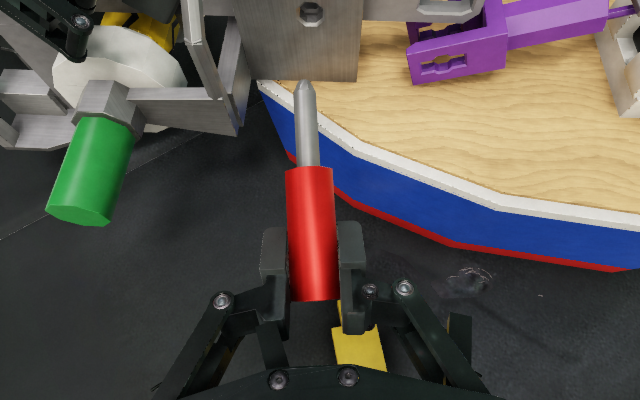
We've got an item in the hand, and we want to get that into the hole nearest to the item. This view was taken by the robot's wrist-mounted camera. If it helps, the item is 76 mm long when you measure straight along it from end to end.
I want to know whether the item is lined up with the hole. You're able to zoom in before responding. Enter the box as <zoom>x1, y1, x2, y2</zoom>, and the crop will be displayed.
<zoom>160, 0, 390, 230</zoom>
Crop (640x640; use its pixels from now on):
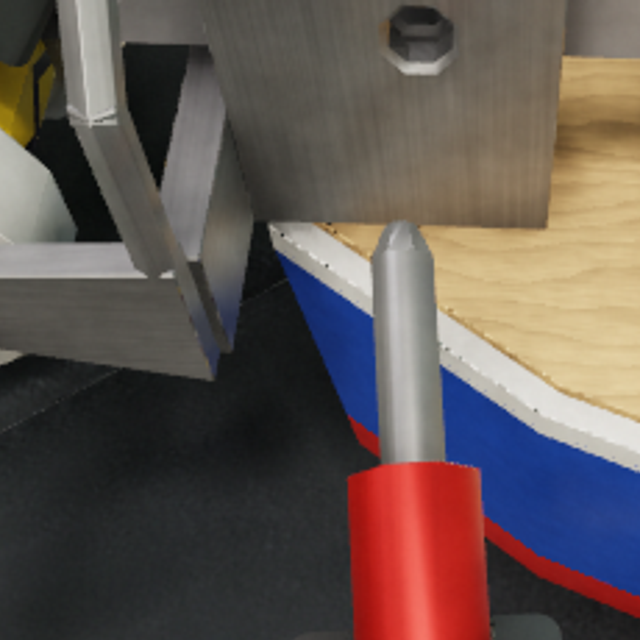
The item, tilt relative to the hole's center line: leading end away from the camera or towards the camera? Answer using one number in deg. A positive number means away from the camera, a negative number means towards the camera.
-13.3
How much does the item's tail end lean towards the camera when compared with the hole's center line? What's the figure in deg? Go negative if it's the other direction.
-13.3
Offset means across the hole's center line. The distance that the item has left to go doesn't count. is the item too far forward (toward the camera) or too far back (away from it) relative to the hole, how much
too far back, 2 mm
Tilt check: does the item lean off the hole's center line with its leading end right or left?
left
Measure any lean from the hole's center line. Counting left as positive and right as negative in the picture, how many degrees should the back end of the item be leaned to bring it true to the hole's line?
8.3°
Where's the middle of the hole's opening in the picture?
[419, 40]
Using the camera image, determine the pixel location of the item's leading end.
[400, 227]
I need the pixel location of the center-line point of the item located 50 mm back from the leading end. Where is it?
[421, 612]
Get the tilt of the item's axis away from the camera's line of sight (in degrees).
63.2 degrees
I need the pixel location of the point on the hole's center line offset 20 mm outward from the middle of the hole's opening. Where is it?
[408, 150]
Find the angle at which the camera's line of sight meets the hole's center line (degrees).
40.9 degrees
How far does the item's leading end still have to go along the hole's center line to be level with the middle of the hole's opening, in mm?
31 mm
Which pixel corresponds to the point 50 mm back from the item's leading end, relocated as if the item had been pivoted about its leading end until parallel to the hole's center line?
[364, 585]
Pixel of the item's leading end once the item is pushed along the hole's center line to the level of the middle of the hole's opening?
[418, 53]
